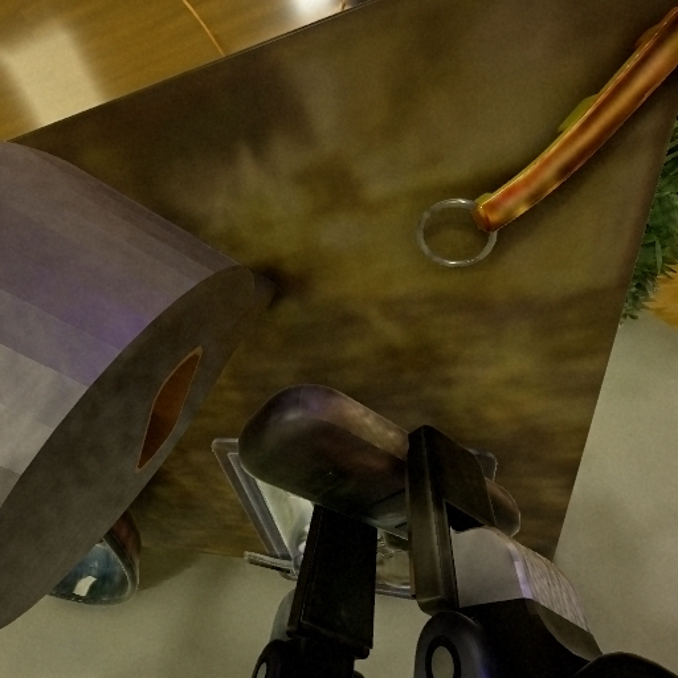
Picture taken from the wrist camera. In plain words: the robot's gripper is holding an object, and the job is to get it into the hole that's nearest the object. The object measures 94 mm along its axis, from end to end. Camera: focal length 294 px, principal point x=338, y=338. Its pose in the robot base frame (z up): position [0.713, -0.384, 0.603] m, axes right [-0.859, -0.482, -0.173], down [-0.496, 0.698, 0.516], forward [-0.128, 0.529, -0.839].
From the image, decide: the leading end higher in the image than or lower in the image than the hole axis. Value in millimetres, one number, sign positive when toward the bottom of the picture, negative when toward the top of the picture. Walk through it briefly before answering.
Leading end at x=253, y=418, hole at x=167, y=413
Gap along the axis ≈ 18.9 mm
Pushed straight in, it lands at x=181, y=380
Its miss has a component of 35.9 px toward the top of the picture
Scale that way ≈ 4.55 px/mm
Offset = 35.9 / 4.55 = 7.9 mm
Final answer: -7.9

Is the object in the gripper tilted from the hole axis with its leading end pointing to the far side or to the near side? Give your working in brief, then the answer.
If it were straight, the object would be seen about 91° from end-on
It's seen about 104° from end-on
Its back end leans 104 - 91 = 13° to the far side, so its leading end points to the near side
Final answer: near side

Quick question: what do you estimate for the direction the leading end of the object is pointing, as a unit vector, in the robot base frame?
[0.97, -0.17, 0.16]

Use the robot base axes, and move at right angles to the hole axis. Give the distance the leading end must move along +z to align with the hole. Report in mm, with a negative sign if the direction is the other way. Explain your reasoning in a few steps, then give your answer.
Move toward the bottom of the picture ≈ 7.9 mm, along [0.00, 0.56, 0.83]
Move to the far side ≈ 8.6 mm, along [0.00, 0.83, -0.56]
z: 7.9 × 0.83 + 8.6 × -0.56 = 1.7 mm
Final answer: 1.7

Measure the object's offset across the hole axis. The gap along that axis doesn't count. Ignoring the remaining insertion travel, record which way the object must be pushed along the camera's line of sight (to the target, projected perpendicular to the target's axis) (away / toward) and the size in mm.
Away, 8.6 mm

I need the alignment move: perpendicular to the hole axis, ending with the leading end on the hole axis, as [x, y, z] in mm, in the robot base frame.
[0.0, 11.6, 1.7]

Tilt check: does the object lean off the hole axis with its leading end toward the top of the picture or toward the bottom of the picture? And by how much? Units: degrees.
down, 2°
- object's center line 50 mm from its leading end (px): x=399, y=488
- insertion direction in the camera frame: [-0.86, -0.50, -0.13]
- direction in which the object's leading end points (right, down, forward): [-0.78, -0.52, -0.35]
